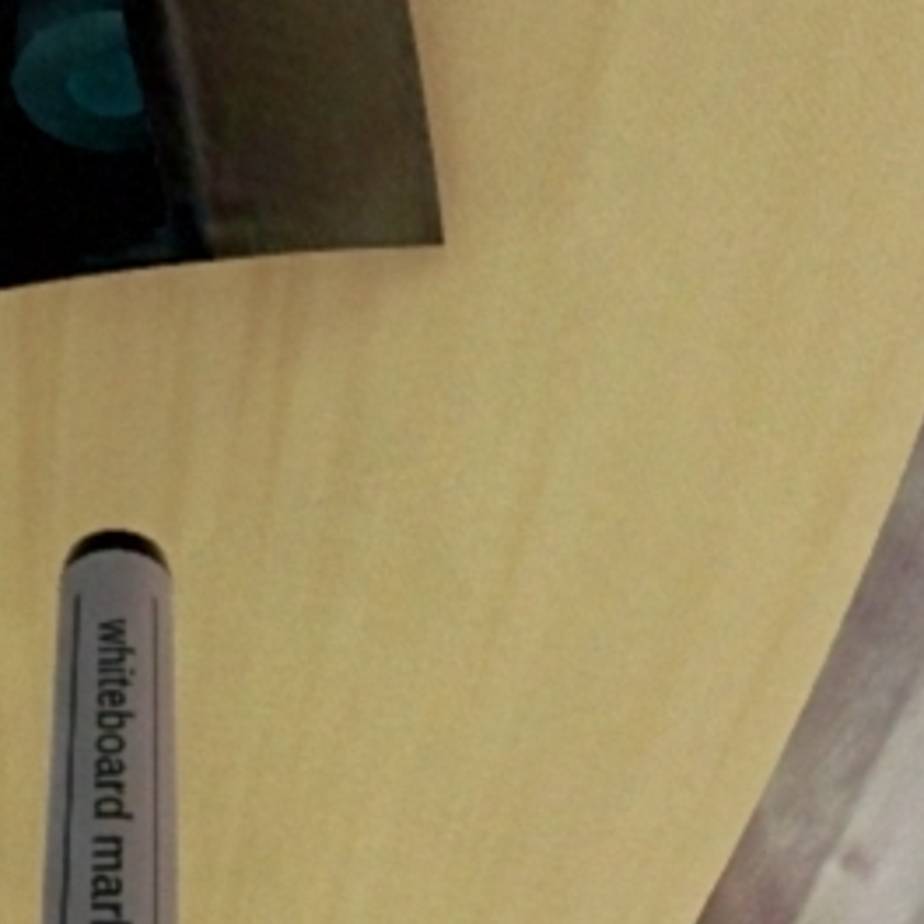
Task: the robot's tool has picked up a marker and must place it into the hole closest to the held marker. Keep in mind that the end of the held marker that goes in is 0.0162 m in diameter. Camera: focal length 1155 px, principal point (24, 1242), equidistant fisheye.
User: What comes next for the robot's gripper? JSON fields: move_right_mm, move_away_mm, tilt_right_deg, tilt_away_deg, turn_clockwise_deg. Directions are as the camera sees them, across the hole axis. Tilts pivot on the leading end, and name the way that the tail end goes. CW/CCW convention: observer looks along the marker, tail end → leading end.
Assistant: {"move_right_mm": 0.0, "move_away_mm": -3.7, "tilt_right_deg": 0, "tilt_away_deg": 14, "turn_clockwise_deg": 0}
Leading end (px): (116, 561)
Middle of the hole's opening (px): (113, 84)
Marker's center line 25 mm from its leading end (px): (114, 686)
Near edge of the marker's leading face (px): (116, 524)
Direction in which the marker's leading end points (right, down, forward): [0.05, -0.97, 0.23]
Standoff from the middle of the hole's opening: 122 mm
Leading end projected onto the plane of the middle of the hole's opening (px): (114, 98)
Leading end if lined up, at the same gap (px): (116, 547)
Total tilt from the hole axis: 14.1°
